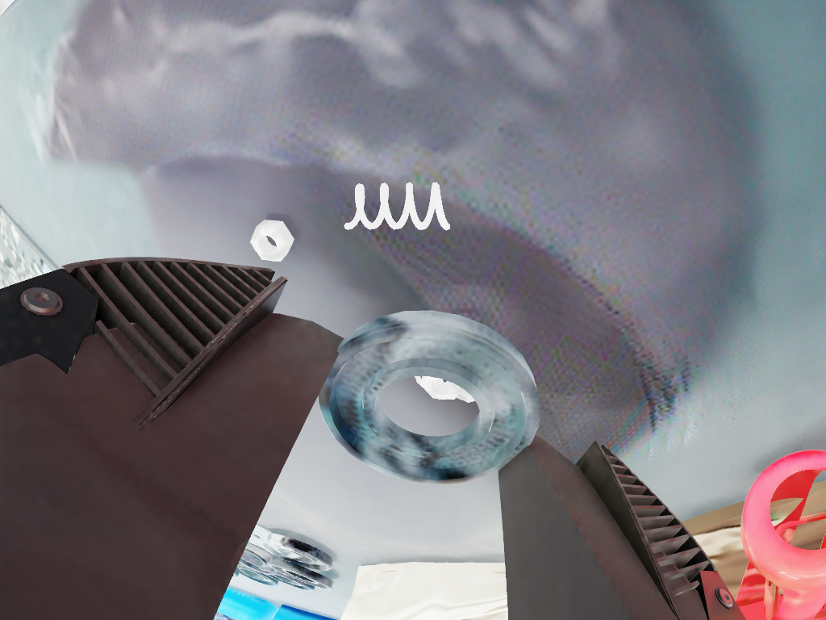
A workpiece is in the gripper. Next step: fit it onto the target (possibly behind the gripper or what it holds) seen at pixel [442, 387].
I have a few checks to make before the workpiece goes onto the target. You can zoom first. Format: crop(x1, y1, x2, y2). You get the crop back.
crop(260, 230, 610, 580)
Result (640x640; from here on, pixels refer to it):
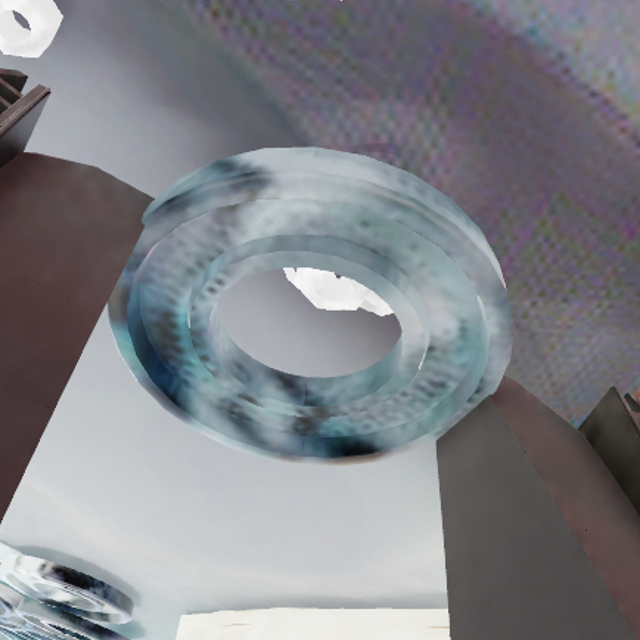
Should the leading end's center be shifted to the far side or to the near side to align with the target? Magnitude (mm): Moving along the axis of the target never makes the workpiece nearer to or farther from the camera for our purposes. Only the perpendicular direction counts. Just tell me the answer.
far side, 0.3 mm
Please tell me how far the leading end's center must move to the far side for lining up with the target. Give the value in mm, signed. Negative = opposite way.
+0.3
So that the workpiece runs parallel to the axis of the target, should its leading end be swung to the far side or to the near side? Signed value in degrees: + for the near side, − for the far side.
+4.7
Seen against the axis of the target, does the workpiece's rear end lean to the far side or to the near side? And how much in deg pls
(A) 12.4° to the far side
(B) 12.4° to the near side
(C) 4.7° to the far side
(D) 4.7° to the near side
D
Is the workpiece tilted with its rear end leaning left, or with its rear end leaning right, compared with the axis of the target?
right
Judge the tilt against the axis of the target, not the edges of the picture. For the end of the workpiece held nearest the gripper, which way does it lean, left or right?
right
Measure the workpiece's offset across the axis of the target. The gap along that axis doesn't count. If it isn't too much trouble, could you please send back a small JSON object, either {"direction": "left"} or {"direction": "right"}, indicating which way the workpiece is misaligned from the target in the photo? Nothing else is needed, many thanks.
{"direction": "left"}
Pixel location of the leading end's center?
[310, 314]
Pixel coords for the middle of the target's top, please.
[334, 288]
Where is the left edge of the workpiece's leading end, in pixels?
[121, 275]
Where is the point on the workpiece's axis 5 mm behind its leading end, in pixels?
[305, 343]
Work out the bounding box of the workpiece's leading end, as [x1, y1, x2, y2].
[123, 147, 507, 434]
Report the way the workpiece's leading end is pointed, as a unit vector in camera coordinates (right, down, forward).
[0.14, -0.51, 0.85]
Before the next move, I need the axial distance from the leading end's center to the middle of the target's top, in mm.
5.4 mm
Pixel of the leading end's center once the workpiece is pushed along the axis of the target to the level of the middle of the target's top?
[317, 282]
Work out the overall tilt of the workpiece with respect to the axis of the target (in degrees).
5.4°
